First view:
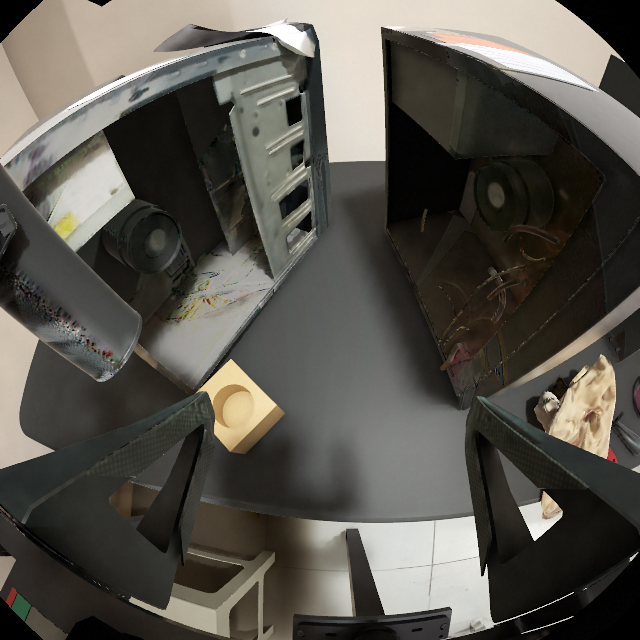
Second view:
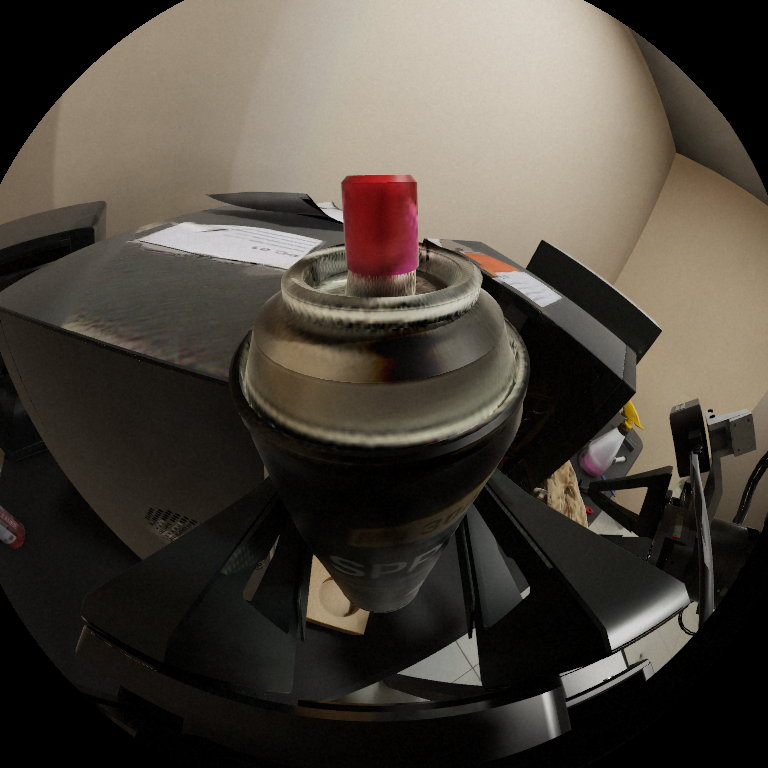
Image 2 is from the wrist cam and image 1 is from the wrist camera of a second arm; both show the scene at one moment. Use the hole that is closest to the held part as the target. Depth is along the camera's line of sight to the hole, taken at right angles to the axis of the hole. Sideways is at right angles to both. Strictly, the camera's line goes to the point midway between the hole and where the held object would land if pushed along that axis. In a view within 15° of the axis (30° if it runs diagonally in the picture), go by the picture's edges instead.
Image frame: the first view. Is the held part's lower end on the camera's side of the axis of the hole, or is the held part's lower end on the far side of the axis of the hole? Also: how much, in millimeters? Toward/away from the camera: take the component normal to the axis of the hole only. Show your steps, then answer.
The first view: leading end at [116, 345], hole at [232, 405]
The second view: leading end at [380, 571], hole at [341, 595]
Let g be the gap along the axis, d the offset away from the first view's camera, and s the offset downward in the first view
s ≈ 11.2 mm
In the first view it looks 86.1 mm out along the axis: 0.39 g + 0.92 d - 0.04 s = 86.1
In the second view it looks 28.0 mm out along the axis: 0.23 g - 0.79 d - 0.57 s = 28.0
Solving: g = 192.4 mm, d = 12.5 mm
=> Far side, 12.5 mm

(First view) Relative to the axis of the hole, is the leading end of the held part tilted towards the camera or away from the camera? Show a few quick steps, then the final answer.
If it were straight, the held part would be seen about 48° from end-on
It's seen about 65° from end-on
Its rear end leans 65 - 48 = 17° away from the camera, so its leading end points towards the camera
=> Towards

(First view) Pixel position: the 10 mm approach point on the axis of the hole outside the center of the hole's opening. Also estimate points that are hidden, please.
[229, 404]

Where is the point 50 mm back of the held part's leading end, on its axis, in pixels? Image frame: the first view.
[59, 300]

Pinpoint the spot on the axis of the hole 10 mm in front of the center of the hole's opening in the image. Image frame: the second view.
[343, 594]

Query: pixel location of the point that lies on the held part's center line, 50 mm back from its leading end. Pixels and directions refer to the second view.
[380, 549]

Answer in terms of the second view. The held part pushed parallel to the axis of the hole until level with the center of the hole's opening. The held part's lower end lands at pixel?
[331, 604]

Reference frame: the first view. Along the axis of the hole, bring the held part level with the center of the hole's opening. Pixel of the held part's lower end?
[220, 409]
